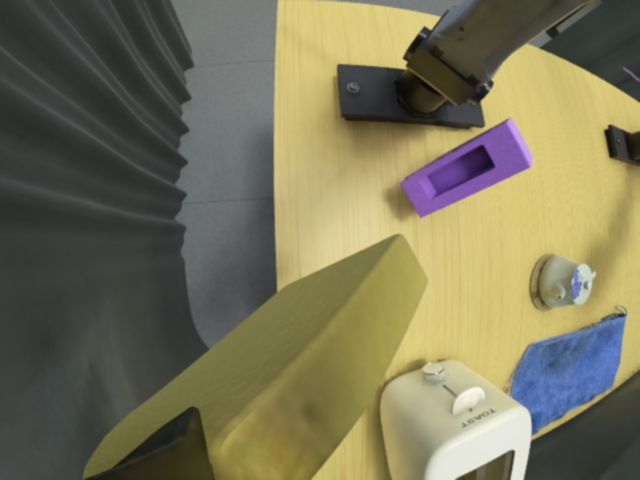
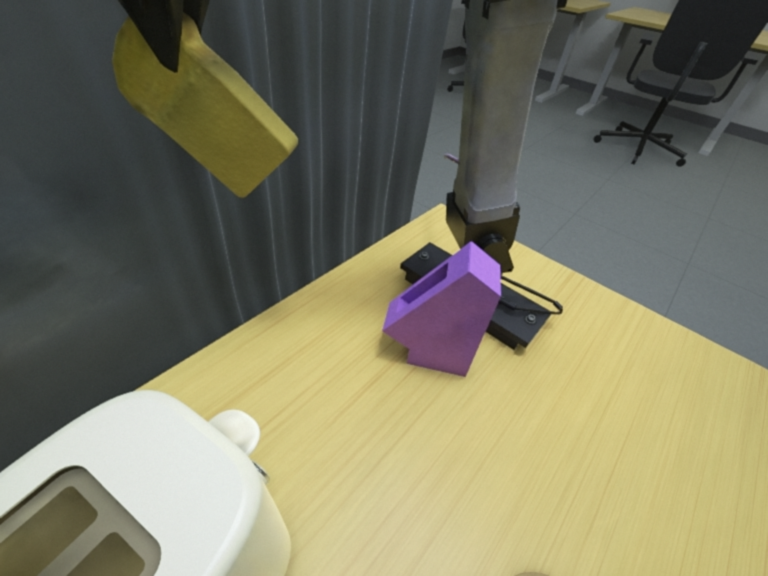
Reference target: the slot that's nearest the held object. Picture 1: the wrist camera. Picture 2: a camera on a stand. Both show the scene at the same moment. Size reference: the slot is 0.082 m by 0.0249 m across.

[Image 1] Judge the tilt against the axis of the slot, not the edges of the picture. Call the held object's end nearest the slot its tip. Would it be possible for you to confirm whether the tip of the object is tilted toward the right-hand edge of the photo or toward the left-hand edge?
It is tilted toward the left-hand edge.
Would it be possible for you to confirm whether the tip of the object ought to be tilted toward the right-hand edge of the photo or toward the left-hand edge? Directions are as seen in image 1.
It ought to be tilted toward the right-hand edge.
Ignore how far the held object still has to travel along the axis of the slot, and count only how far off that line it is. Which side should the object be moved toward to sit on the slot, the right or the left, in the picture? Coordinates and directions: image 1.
left
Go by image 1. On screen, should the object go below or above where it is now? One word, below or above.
below
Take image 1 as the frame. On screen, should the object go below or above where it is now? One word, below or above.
below
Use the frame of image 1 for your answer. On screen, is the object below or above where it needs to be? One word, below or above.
above
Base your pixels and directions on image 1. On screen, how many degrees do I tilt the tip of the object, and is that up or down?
7°, up
